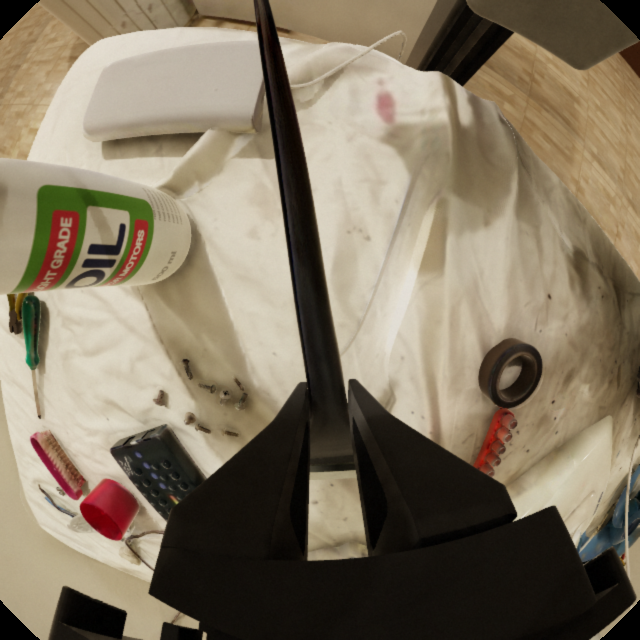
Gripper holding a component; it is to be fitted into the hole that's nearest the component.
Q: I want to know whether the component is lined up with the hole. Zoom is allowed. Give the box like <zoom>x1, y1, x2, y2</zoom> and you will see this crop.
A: <zoom>200, 300, 450, 550</zoom>
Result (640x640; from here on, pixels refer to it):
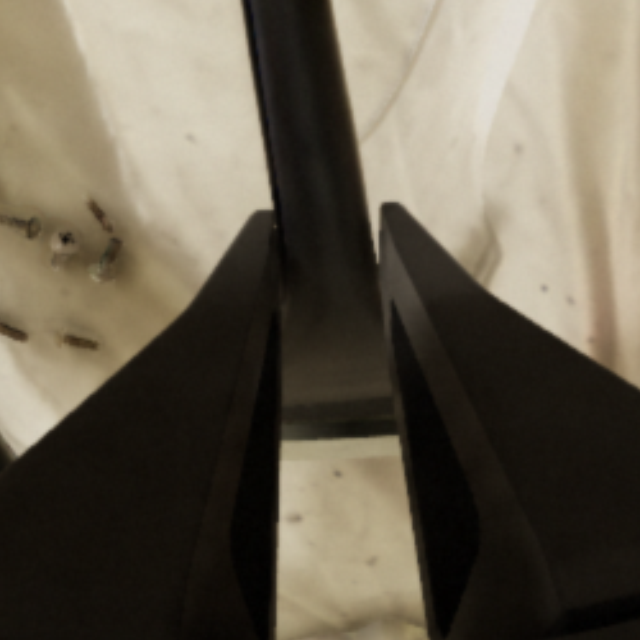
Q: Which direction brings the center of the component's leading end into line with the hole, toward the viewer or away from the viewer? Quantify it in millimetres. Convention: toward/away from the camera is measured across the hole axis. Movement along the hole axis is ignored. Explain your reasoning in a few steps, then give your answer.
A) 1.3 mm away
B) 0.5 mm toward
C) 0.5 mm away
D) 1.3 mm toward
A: Leading end at (358, 414), hole at (369, 412)
Gap along the axis ≈ 1.5 mm
Pushed straight in, it lands at (358, 416)
Its miss has a component of 4.6 px toward the viewer
Scale that way ≈ 3.61 px/mm
Offset = 4.6 / 3.61 = 1.3 mm
So: A
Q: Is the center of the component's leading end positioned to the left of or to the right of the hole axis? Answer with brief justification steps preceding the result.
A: Leading end at (358, 414), hole at (369, 412)
Gap along the axis ≈ 1.5 mm
Pushed straight in, it lands at (358, 416)
Its miss has a component of 11.2 px to the left
Scale that way ≈ 3.89 px/mm
Offset = 11.2 / 3.89 = 2.9 mm
So: left
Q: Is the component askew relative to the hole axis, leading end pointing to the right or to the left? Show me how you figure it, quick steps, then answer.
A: Leading end at (358, 414)
50 mm back along its center line: (345, 348)
If it were straight, that would be at (363, 345)
The difference has a component of 17.6 px to the left
At about 5.08 px/mm, that's 17.6 / 5.08 = 3.5 mm
Its tail end leans asin(3.5 / 50) = 4° that way, so its leading end points to the right
So: right
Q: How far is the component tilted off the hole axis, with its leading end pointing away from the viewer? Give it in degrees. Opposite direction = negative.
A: +1
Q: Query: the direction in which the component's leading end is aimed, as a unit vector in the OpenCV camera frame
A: [0.11, 0.68, 0.72]
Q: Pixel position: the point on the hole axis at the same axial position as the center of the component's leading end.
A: (370, 410)
